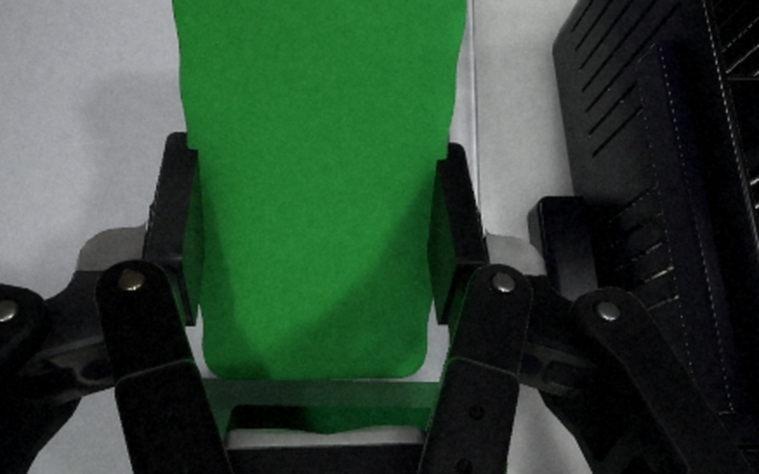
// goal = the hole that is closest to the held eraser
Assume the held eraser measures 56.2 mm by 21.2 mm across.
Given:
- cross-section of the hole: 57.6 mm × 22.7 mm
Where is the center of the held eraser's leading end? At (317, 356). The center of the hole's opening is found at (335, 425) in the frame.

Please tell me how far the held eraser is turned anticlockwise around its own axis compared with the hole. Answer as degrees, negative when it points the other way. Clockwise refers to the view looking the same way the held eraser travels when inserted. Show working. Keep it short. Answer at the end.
Across its leading end, its midline runs from (222, 357) to (408, 356)
Matched to the hole, that would run from (222, 356) to (408, 356)
So it's rolled about 1° anticlockwise
=> 1

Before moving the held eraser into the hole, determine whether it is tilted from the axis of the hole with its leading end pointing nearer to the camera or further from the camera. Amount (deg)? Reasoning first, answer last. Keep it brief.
If it were straight, the held eraser would be seen about 66° from end-on
It's seen about 52° from end-on
Its rear end leans 66 - 52 = 14° nearer to the camera, so its leading end points further from the camera
=> further, 14°

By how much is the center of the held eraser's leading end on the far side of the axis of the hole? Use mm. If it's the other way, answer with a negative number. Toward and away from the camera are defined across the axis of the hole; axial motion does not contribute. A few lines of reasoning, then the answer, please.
Leading end at (317, 356), hole at (335, 425)
Gap along the axis ≈ 17.3 mm
Pushed straight in, it lands at (314, 414)
Its miss has a component of 11.0 px further from the camera
Scale that way ≈ 1.79 px/mm
Offset = 11.0 / 1.79 = 6.1 mm
=> 6.1
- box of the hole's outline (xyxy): [220, 404, 448, 448]
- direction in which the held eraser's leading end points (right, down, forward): [-0.08, 0.85, 0.52]
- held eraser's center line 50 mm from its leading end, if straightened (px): (324, 171)
